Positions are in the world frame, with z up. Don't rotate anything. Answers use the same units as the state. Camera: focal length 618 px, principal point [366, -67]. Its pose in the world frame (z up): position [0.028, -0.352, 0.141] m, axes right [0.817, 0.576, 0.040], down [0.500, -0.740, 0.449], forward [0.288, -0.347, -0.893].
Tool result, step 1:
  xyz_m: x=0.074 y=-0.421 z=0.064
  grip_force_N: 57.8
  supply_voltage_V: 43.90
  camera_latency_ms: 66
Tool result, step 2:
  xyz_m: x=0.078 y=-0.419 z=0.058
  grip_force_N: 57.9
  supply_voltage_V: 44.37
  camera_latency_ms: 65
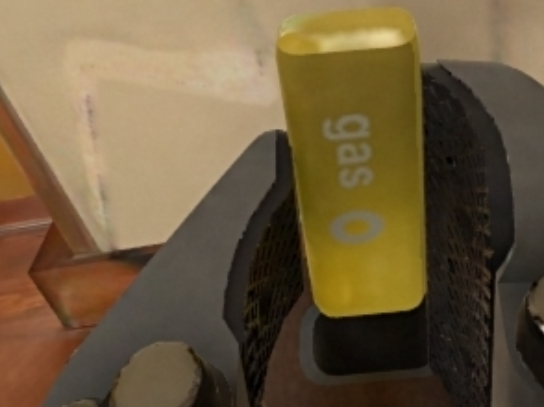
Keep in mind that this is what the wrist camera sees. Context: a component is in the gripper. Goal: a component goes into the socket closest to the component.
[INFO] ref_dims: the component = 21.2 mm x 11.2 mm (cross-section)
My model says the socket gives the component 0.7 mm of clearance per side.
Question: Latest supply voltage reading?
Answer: 44.37 V

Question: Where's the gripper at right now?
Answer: x=0.078 y=-0.419 z=0.058

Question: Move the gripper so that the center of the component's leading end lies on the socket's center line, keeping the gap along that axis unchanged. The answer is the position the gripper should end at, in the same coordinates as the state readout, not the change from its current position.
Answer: x=0.078 y=-0.419 z=0.065

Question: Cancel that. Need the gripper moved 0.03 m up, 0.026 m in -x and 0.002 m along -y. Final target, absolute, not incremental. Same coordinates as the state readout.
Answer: x=0.052 y=-0.421 z=0.088

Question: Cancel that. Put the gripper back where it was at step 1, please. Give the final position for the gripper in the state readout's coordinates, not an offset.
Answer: x=0.074 y=-0.421 z=0.064
